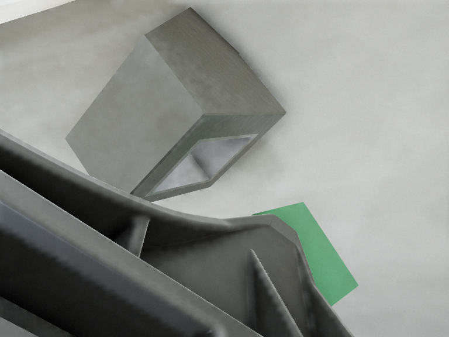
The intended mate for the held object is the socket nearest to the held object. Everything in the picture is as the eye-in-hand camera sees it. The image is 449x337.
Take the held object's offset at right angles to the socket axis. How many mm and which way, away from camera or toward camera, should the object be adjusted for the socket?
15 mm away from the camera.
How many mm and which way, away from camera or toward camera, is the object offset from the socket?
15 mm toward the camera.
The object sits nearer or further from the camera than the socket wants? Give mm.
Nearer, 15 mm.
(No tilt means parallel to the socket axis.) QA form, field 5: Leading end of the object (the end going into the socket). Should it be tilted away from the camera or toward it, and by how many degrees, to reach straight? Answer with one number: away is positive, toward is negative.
-2.4°
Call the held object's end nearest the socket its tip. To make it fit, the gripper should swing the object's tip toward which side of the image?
Left
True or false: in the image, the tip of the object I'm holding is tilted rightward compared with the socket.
True
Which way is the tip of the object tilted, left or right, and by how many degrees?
Right, 5.0 degrees
